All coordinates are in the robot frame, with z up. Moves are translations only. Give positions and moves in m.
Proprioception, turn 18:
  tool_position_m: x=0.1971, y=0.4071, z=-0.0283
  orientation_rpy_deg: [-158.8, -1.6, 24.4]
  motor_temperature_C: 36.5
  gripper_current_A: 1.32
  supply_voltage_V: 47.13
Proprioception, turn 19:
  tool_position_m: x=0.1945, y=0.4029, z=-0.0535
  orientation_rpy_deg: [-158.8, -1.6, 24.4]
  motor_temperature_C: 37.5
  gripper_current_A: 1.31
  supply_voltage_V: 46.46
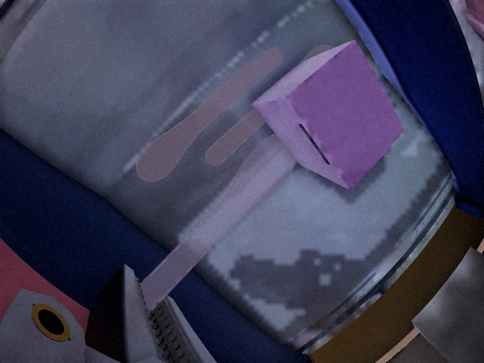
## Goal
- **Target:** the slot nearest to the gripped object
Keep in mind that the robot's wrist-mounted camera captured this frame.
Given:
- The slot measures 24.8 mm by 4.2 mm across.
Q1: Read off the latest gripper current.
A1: 1.31 A
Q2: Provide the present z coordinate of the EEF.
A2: -0.0535 m
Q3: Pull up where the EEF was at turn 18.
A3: x=0.1971, y=0.4071, z=-0.0283
